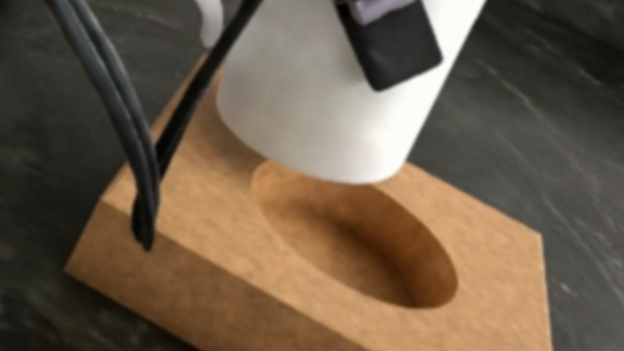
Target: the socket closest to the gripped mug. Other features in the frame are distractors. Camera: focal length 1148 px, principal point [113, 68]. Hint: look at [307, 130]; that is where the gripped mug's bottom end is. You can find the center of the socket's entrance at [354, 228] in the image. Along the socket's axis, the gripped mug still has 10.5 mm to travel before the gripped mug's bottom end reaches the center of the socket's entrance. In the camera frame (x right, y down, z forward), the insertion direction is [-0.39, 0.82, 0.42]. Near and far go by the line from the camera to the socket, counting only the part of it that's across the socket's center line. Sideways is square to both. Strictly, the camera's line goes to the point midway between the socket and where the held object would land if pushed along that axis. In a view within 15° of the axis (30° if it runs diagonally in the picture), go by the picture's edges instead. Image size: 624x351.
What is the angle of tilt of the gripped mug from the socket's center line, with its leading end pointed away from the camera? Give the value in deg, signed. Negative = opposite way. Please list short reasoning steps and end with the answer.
Leading end at [307, 130]
30 mm back along its center line: [338, 51]
If it were straight, that would be at [351, 55]
The difference has a component of 1.9 px toward the camera
At about 1.03 px/mm, that's 1.9 / 1.03 = 1.8 mm
Its top leans asin(1.8 / 30) = 3° that way, so its leading end points away from the camera
Answer: 3
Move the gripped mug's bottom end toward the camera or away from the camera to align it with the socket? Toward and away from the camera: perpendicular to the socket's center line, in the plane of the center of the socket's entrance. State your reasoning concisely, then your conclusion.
Leading end at [307, 130], socket at [354, 228]
Gap along the axis ≈ 10.5 mm
Pushed straight in, it lands at [293, 155]
Its miss has a component of 30.1 px away from the camera
Scale that way ≈ 1.31 px/mm
Offset = 30.1 / 1.31 = 23.0 mm
Answer: toward
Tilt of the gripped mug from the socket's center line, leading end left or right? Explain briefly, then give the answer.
Leading end at [307, 130]
30 mm back along its center line: [338, 51]
If it were straight, that would be at [351, 55]
The difference has a component of 12.6 px left
At about 3.18 px/mm, that's 12.6 / 3.18 = 4.0 mm
Its top leans asin(4.0 / 30) = 8° that way, so its leading end points right
Answer: right
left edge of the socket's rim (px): [256, 168]
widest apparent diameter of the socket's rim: 235 px
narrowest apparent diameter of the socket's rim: 99 px
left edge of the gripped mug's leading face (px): [220, 91]
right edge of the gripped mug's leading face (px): [398, 170]
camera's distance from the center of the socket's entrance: 36.9 cm
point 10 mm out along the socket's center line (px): [370, 203]
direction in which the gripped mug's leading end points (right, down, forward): [-0.25, 0.86, 0.44]
